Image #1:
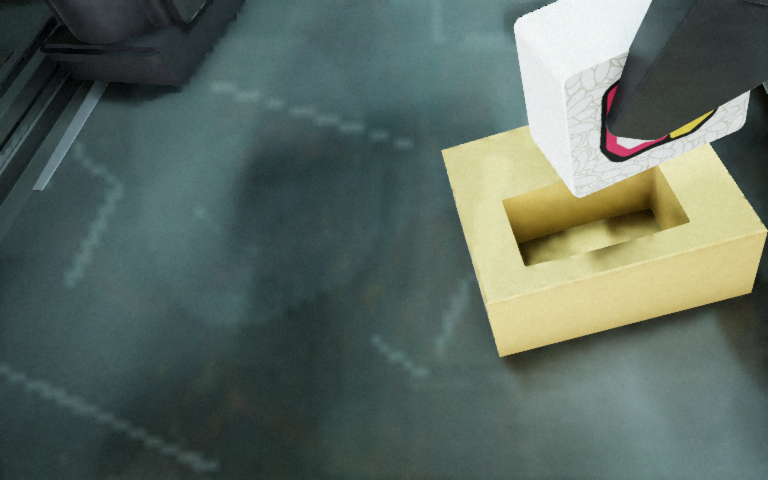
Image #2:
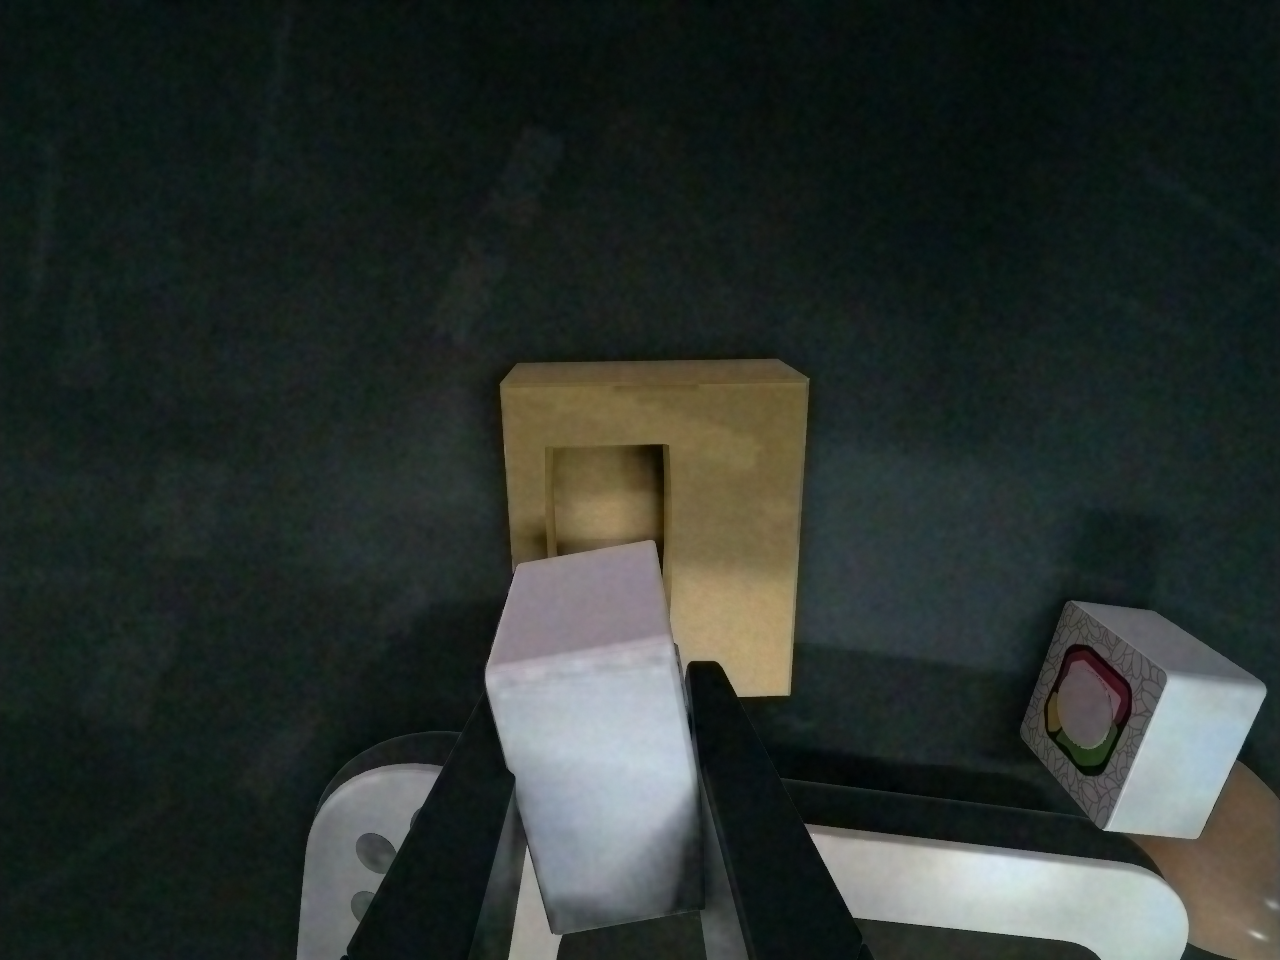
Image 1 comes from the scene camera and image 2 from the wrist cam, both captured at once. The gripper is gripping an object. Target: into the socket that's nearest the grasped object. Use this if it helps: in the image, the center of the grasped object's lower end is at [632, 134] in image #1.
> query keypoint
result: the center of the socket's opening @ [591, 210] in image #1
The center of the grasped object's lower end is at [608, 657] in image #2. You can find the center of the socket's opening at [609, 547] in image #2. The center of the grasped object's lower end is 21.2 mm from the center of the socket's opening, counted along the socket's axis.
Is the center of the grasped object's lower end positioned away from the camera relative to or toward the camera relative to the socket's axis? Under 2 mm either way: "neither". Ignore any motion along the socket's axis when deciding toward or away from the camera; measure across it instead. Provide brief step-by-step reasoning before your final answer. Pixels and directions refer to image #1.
Image #1: leading end at [632, 134], socket at [591, 210]
Image #2: leading end at [608, 657], socket at [609, 547]
Let g be the gap along the axis, d the offset away from image #1's camera, and s the offset to the right in image #1
s ≈ 8.7 mm
In image #1 it looks 15.2 mm out along the axis: 0.64 g + 0.77 d - 0.03 s = 15.2
In image #2 it looks -0.3 mm across the axis (right is positive): 0.95 d - 0.31 s = -0.3
Solving: g = 21.1 mm, d = 2.5 mm
Answer: Away

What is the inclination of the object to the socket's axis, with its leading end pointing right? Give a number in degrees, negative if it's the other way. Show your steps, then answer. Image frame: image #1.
Leading end at [632, 134]
30 mm back along its center line: [632, 9]
If it were straight, that would be at [636, 9]
The difference has a component of 4.1 px left
At about 6.18 px/mm, that's 4.1 / 6.18 = 0.7 mm
Its rear end leans asin(0.7 / 30) = 1° that way, so its leading end points right
Answer: 1

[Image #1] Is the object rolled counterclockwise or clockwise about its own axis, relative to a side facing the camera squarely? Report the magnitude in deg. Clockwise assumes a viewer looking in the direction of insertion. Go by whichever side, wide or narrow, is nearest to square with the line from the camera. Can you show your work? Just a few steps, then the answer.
Across its leading end, its midline runs from [551, 169] to [713, 99]
Square to the camera, that would run from [543, 139] to [730, 129]
So it's rolled about 29° counterclockwise
Answer: Counterclockwise, 29°

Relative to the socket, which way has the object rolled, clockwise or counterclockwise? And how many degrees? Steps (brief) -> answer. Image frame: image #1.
Across its leading end, its midline runs from [551, 169] to [713, 99]
Matched to the socket, that would run from [546, 160] to [721, 107]
So it's rolled about 9° counterclockwise
Answer: Counterclockwise, 9°
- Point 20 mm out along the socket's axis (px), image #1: [588, 149]
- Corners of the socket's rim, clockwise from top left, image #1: [501, 198], [652, 156], [691, 223], [525, 268]
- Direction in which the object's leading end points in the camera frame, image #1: [0.27, 0.60, 0.75]
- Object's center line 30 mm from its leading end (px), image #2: [609, 796]
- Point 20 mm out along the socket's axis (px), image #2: [610, 599]
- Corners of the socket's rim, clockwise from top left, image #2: [542, 446], [672, 443], [671, 639], [552, 642]
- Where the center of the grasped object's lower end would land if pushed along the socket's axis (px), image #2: [608, 594]
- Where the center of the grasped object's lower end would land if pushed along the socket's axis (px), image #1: [630, 201]
